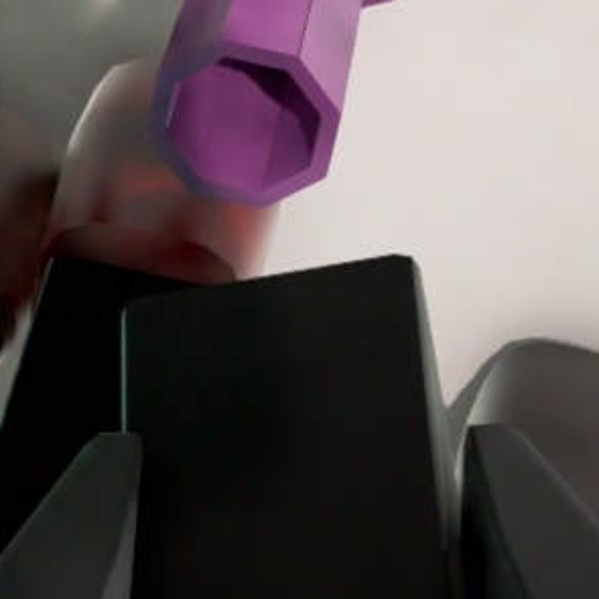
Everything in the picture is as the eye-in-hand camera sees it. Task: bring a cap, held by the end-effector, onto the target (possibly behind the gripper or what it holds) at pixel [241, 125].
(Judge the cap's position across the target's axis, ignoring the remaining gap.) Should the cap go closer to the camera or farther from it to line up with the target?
Closer

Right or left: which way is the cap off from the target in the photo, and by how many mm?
Right, 7.7 mm

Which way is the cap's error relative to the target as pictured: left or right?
Right

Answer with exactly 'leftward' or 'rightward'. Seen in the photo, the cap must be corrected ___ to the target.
leftward

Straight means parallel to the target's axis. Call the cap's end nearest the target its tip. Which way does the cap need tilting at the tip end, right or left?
Right

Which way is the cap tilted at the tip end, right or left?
Left

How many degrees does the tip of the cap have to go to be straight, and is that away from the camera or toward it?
4°, toward the camera

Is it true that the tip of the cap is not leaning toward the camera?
Yes

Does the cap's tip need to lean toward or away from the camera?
It needs to lean toward the camera.
